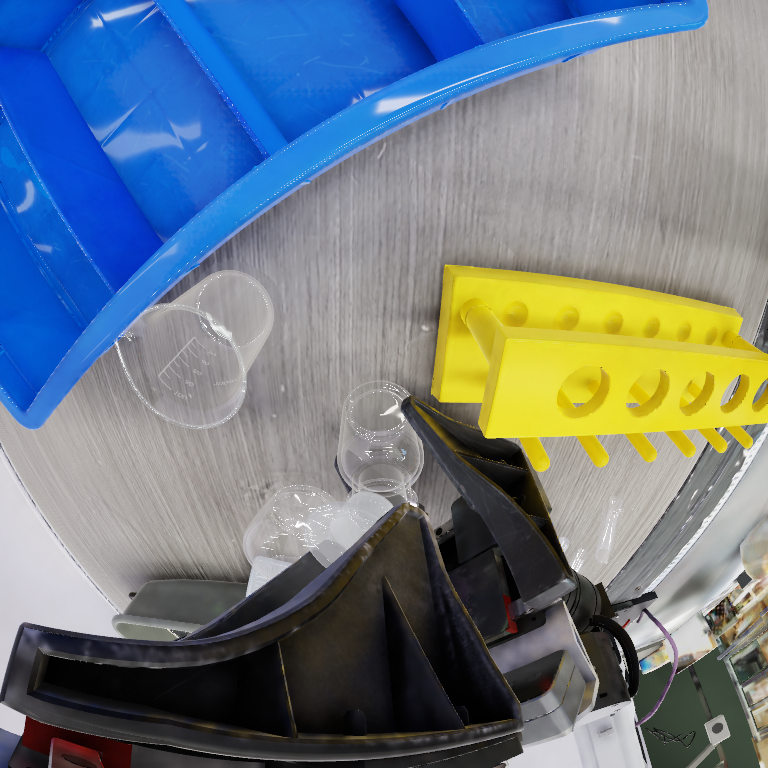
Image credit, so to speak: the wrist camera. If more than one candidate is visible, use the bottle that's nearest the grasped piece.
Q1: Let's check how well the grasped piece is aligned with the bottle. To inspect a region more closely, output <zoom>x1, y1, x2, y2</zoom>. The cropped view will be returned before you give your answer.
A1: <zoom>280, 430, 440, 590</zoom>
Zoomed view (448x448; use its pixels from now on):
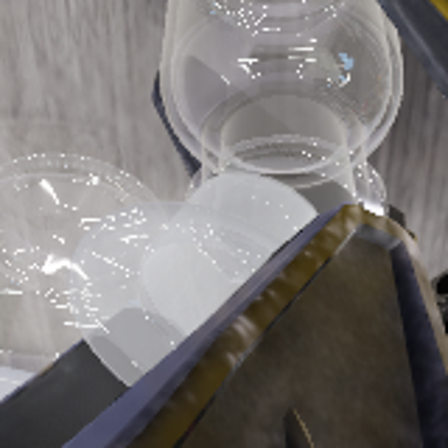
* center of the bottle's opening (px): x=285, y=222
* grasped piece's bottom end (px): x=257, y=232
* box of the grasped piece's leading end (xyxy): [188, 171, 329, 289]
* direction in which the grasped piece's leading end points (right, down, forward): [0.31, -0.32, 0.89]
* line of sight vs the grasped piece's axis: 43.5 degrees
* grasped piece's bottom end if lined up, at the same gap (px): x=288, y=288
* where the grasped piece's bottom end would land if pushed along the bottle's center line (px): x=256, y=165
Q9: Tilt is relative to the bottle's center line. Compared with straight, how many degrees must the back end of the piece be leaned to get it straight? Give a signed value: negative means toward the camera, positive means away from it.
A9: +11.1°
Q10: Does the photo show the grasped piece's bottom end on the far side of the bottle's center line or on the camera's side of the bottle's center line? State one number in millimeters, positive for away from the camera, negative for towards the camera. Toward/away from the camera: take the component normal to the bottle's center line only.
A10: -13.6
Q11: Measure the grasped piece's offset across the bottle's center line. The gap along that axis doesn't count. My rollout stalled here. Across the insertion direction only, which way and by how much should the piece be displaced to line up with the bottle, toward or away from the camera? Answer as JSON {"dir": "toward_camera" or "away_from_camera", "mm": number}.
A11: {"dir": "away_from_camera", "mm": 13.6}
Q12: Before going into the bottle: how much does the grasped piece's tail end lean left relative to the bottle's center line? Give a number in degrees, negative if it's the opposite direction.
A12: +19.7
